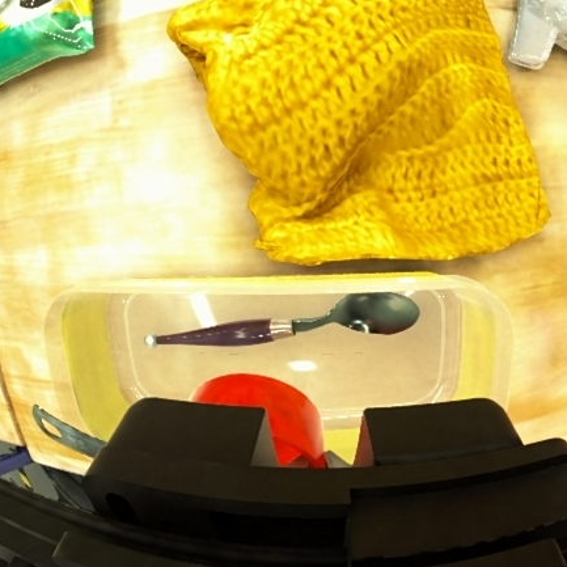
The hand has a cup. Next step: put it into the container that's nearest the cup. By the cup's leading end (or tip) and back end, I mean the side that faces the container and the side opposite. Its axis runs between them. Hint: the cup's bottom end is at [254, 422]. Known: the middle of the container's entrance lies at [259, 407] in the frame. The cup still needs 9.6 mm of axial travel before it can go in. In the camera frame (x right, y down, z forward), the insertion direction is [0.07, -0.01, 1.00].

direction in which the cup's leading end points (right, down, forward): [0.05, -0.25, 0.97]
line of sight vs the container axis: 32°
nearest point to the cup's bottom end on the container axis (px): [256, 418]
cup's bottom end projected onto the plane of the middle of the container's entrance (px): [258, 411]
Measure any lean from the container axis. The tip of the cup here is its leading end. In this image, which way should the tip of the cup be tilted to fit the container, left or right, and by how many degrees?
Right, 5 degrees
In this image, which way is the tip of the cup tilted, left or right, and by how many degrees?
Left, 5 degrees
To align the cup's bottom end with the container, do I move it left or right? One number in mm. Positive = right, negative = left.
0.0
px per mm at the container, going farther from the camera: 1.8
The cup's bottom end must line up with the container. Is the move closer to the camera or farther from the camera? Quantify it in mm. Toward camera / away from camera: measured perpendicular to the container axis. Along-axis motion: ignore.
2.5 mm closer
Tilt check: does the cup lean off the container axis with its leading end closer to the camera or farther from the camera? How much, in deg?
13° closer
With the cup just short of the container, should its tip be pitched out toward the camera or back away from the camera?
Back away from the camera
